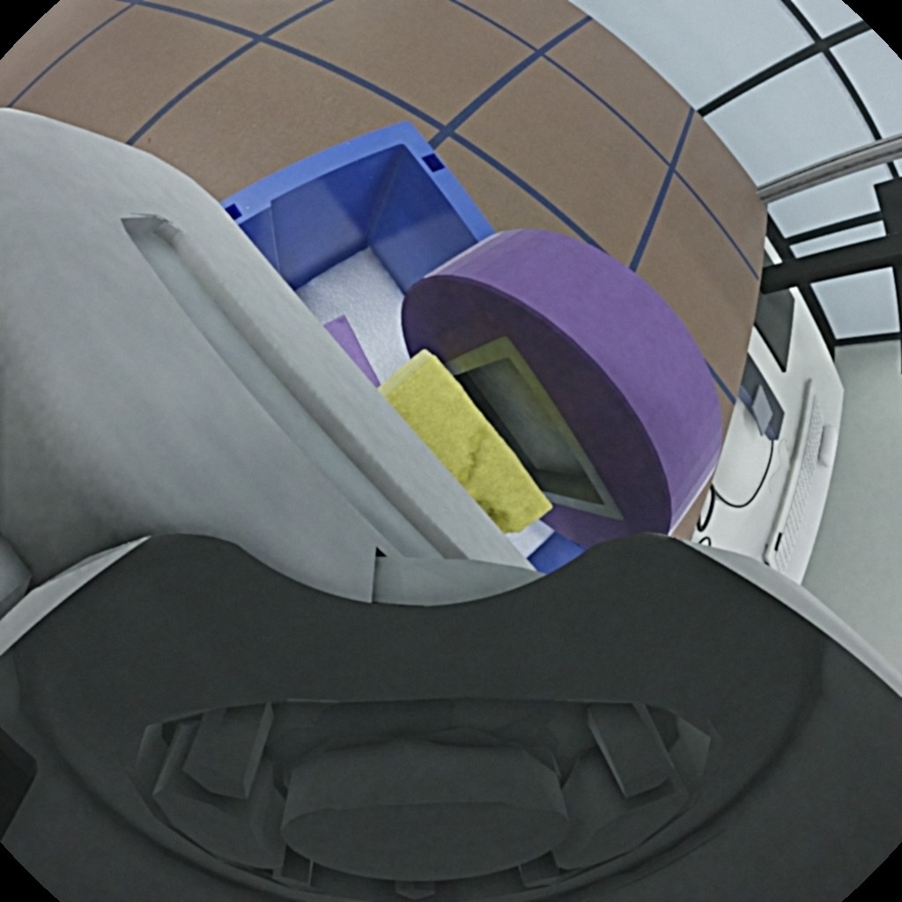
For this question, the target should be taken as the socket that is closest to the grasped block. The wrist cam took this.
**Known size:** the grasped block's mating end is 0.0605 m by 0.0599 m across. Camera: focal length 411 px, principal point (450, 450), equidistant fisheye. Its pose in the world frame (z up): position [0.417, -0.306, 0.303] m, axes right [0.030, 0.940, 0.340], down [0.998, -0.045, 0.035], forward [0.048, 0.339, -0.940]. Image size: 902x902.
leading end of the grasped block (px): (482, 415)
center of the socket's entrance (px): (515, 435)
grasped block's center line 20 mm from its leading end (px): (438, 450)
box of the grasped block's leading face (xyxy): [424, 347, 556, 507]
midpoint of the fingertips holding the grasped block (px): (416, 471)
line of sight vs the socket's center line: 68°
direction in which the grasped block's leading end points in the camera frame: [0.77, -0.63, -0.09]
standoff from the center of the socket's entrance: 12 mm
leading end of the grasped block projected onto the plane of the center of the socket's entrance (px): (504, 395)
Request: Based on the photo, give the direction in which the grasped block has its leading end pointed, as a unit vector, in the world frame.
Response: [-0.61, 0.72, 0.33]
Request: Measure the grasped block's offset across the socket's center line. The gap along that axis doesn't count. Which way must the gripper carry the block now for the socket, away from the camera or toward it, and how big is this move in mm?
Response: Away from the camera, 19 mm.
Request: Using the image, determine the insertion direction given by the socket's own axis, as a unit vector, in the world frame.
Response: [-0.61, 0.79, 0.00]
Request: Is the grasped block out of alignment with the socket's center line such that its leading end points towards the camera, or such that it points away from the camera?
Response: towards
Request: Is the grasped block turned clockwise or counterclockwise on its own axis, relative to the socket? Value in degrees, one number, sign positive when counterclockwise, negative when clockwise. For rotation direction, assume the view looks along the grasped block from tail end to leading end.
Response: -2
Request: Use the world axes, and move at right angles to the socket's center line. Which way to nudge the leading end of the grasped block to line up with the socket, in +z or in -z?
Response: -z
